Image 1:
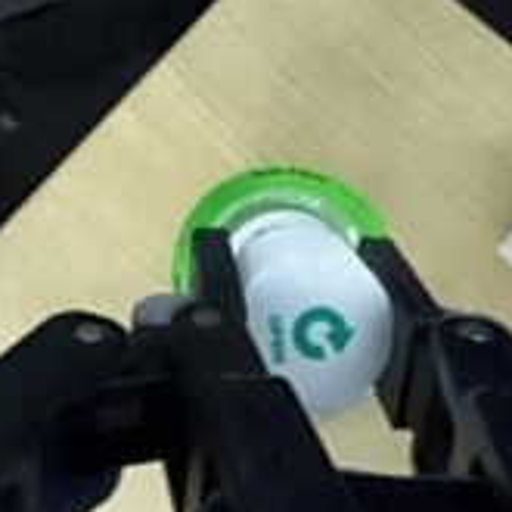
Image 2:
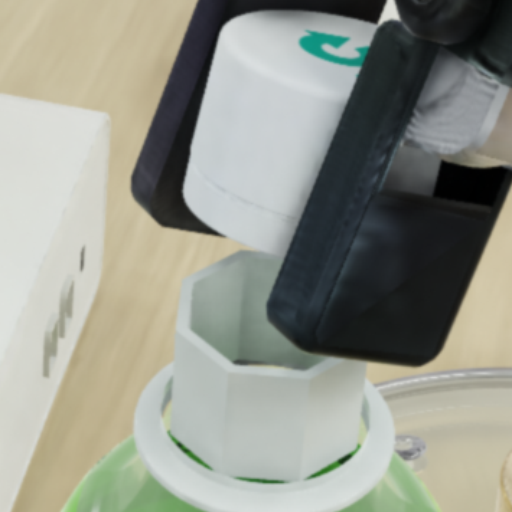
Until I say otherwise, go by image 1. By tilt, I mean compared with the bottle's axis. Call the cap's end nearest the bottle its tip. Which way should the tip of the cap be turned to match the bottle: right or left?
Right

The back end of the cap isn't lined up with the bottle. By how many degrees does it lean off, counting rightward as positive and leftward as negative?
+8°

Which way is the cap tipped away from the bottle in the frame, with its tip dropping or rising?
rising

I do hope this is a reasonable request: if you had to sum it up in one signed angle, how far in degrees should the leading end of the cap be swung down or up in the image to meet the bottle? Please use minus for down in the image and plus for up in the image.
-16°

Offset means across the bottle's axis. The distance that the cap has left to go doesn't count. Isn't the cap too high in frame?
No
